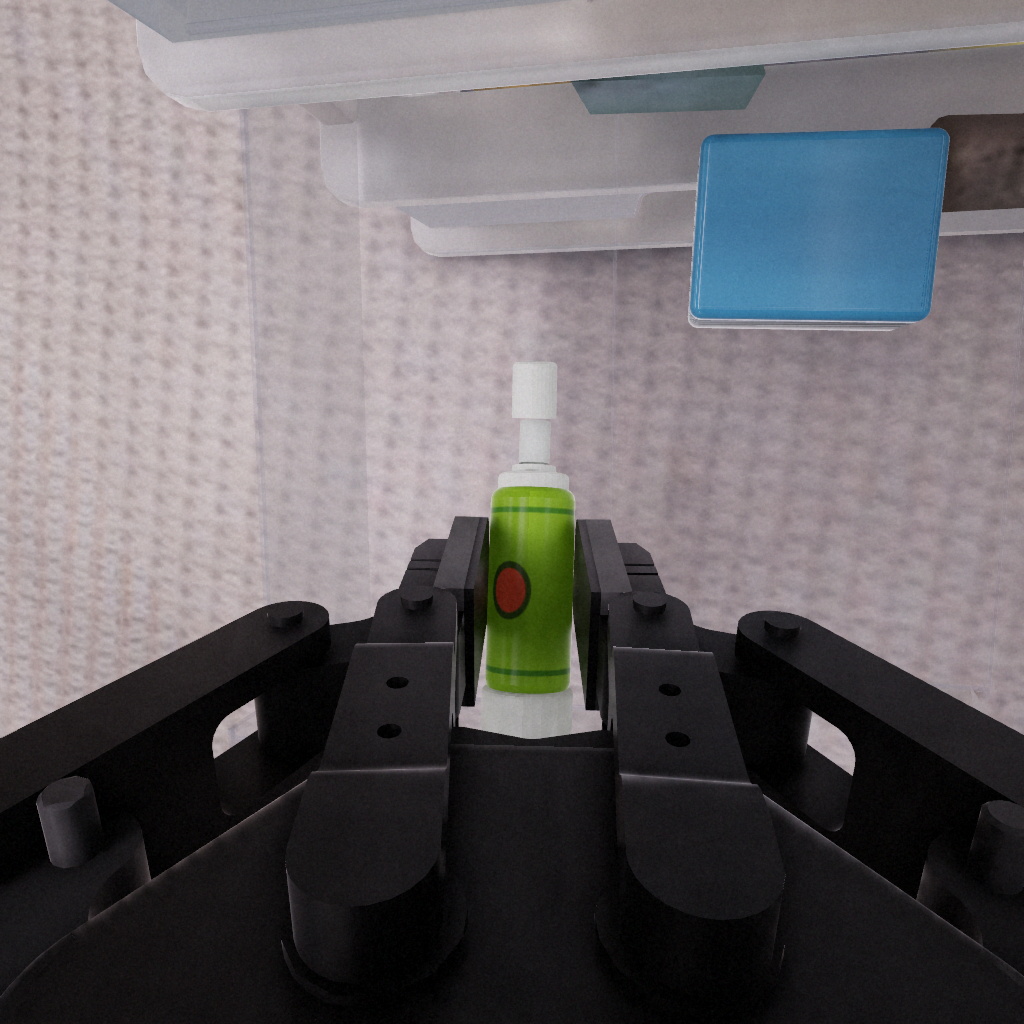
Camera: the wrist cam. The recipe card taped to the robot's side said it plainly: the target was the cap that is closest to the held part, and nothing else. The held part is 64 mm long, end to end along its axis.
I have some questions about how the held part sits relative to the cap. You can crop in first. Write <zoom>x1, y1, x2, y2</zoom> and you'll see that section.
<zoom>430, 370, 620, 560</zoom>
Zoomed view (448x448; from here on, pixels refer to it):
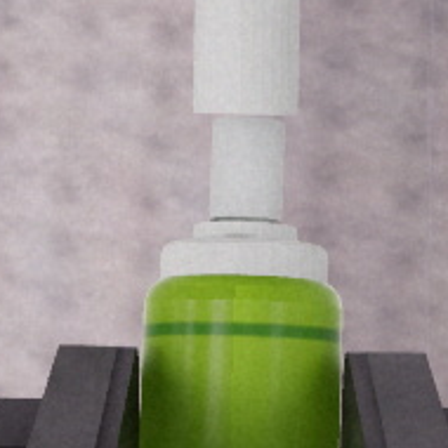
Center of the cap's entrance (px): (245, 112)
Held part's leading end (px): (248, 122)
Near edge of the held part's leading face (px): (249, 116)
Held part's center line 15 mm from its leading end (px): (243, 290)
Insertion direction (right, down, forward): [0.01, -0.99, -0.14]
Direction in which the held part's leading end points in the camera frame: [0.03, -1.00, 0.06]
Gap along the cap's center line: 0.9 mm
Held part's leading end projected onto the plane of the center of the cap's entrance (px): (249, 112)

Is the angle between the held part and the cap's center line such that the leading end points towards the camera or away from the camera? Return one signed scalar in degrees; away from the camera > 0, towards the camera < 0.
11

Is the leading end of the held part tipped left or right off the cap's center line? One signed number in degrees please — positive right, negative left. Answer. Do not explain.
1
